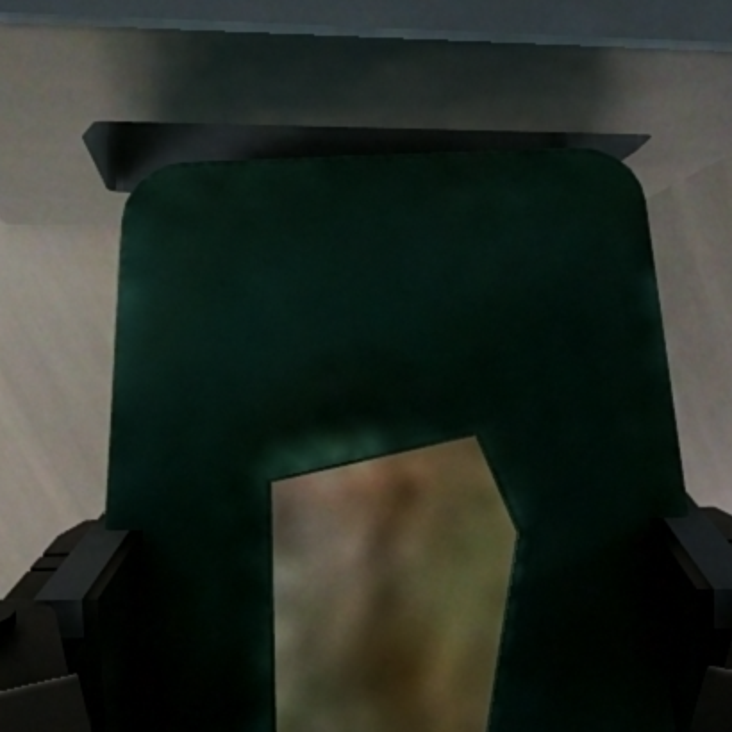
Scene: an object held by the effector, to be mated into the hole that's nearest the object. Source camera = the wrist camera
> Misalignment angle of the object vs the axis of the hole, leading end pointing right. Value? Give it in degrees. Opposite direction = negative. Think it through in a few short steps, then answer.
Leading end at (377, 186)
50 mm back along its center line: (390, 541)
If it were straight, that would be at (390, 539)
The difference has a component of 0.5 px left
At about 7.5 px/mm, that's 0.5 / 7.5 = 0.1 mm
Its back end leans asin(0.1 / 50) = 0° that way
Answer: 0
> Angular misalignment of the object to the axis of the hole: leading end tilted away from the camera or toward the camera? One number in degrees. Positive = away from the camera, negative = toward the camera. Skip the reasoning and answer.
8
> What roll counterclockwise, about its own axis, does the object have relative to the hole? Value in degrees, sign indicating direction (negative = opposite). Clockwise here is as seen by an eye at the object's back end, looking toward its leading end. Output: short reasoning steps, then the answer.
Across its leading end, its midline runs from (168, 195) to (591, 177)
Matched to the hole, that would run from (162, 177) to (578, 195)
So it's rolled about 13° counterclockwise
Answer: 13
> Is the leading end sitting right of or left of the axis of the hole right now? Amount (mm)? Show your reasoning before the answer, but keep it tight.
Leading end at (377, 186), hole at (361, 165)
Gap along the axis ≈ 2.3 mm
Pushed straight in, it lands at (377, 171)
Its miss has a component of 15.5 px right
Scale that way ≈ 6.81 px/mm
Offset = 15.5 / 6.81 = 2.3 mm
Answer: right, 2.3 mm
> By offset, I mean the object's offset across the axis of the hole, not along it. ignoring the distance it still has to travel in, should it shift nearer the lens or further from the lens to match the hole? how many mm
nearer the lens, 3.6 mm
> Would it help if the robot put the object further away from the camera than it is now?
No
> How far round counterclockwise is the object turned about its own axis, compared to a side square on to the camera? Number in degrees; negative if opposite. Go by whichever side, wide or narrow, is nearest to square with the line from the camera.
1
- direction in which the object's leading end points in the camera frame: [-0.02, -0.94, 0.35]
